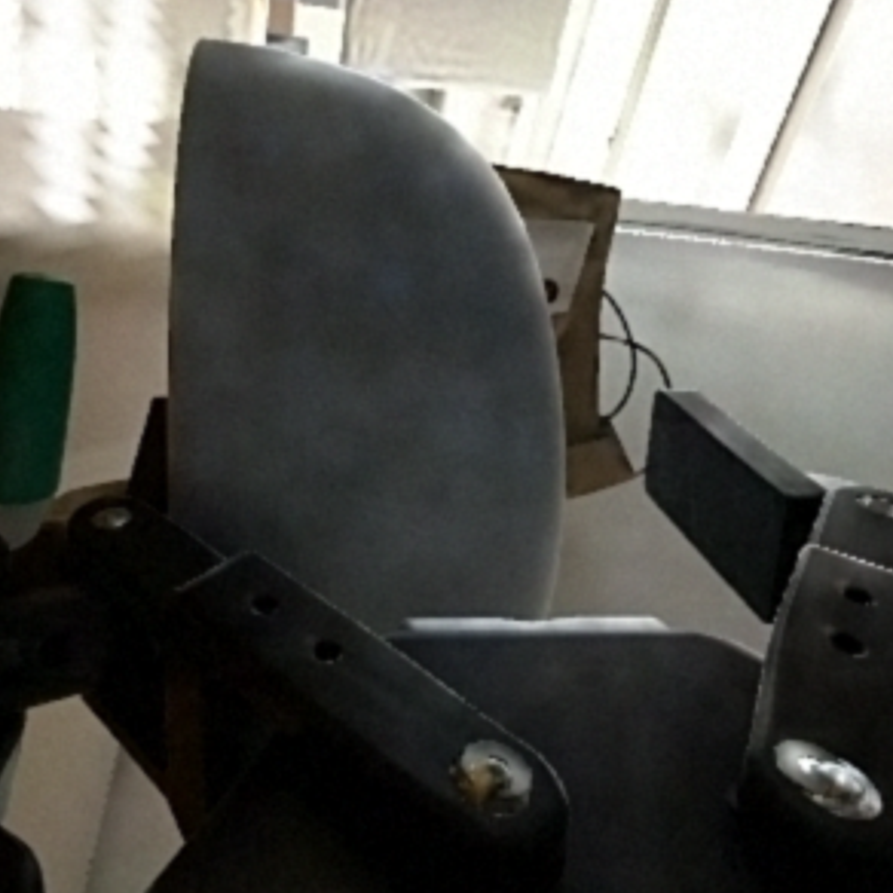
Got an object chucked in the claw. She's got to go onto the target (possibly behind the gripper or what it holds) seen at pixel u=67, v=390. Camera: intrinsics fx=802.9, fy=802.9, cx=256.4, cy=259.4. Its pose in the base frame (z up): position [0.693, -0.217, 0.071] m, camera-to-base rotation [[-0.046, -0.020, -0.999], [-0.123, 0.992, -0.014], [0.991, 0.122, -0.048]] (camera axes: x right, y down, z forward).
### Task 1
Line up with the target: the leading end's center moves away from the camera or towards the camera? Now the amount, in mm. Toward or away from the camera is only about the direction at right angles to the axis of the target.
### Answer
Hard to tell from this view: probably between 4.0 mm towards and 8.0 mm away. I'd look again from closer, or from another side.
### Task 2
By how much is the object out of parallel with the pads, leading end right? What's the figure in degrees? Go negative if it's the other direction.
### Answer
-89
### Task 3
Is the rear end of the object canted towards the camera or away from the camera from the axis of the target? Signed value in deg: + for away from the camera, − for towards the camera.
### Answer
1
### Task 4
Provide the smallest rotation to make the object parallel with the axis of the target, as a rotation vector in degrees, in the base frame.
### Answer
[-7, 2, 0]
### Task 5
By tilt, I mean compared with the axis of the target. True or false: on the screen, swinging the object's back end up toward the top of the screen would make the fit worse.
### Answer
True
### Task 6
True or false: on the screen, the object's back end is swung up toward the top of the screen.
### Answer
True
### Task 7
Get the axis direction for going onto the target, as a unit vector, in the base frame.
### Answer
[0.00, 0.00, -1.00]
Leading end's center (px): x=208, y=411
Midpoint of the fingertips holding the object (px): x=409, y=414
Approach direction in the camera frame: [-0.99, -0.12, 0.05]
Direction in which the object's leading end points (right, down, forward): [-1.00, 0.01, 0.01]
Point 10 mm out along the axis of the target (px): x=107, y=396
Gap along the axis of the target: 34.6 mm
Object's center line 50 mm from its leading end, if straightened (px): x=414, y=438
